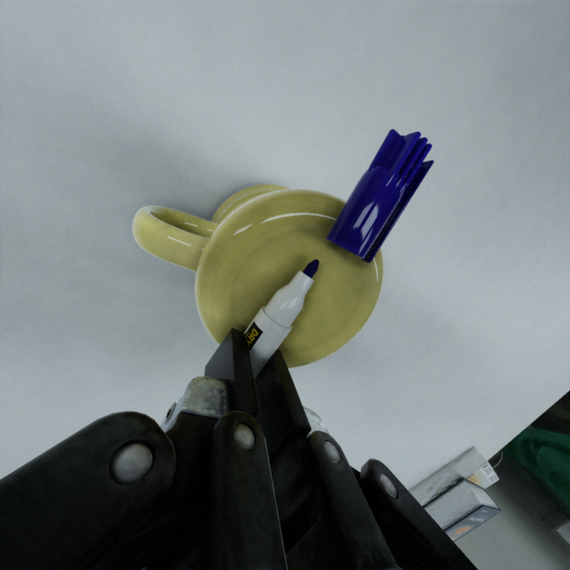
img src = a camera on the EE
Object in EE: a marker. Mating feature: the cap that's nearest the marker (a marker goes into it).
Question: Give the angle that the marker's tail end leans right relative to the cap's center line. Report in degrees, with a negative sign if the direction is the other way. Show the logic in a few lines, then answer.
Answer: Leading end at (318, 259)
30 mm back along its center line: (275, 320)
If it were straight, that would be at (283, 320)
The difference has a component of 6.7 px left
At about 2.37 px/mm, that's 6.7 / 2.37 = 2.8 mm
Its tail end leans asin(2.8 / 30) = 5° that way, so its leading end points right
Answer: -5

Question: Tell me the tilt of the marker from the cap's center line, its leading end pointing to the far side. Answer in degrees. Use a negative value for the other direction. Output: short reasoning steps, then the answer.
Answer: Leading end at (318, 259)
30 mm back along its center line: (275, 320)
If it were straight, that would be at (283, 320)
The difference has a component of 5.3 px to the near side
At about 1.04 px/mm, that's 5.3 / 1.04 = 5.1 mm
Its tail end leans asin(5.1 / 30) = 10° that way, so its leading end points to the far side
Answer: +10
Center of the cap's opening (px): (343, 248)
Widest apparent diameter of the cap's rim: 36 px
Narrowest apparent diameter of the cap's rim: 1 px
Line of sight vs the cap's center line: 89 degrees
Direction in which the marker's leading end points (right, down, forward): [0.57, -0.81, -0.12]
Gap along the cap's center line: 8.2 mm
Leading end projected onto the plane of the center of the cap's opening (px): (328, 240)
